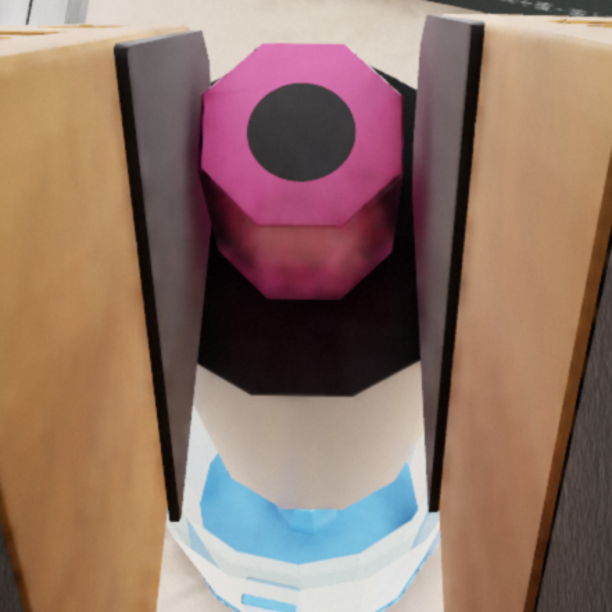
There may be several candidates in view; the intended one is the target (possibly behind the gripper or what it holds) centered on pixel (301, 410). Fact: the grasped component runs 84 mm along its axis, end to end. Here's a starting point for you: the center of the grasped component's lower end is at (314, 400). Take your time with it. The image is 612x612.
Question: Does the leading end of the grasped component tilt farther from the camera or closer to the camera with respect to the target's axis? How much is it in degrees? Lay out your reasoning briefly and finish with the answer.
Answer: Leading end at (314, 400)
50 mm back along its center line: (308, 286)
If it were straight, that would be at (308, 260)
The difference has a component of 26.2 px closer to the camera
At about 8.88 px/mm, that's 26.2 / 8.88 = 3.0 mm
Its top leans asin(3.0 / 50) = 3° that way, so its leading end points farther from the camera
=> farther, 3°
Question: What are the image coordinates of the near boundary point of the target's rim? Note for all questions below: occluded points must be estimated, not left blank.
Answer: (310, 564)
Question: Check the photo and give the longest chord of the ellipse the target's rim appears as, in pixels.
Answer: 303 px
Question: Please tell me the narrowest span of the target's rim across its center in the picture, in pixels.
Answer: 290 px
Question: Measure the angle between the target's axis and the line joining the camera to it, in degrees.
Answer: 17°
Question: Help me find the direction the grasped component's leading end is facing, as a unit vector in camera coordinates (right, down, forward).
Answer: [0.02, 0.27, 0.96]
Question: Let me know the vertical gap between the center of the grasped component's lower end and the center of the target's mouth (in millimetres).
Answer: 3.2 mm
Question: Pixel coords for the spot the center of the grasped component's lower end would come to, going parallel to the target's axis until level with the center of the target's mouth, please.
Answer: (314, 407)
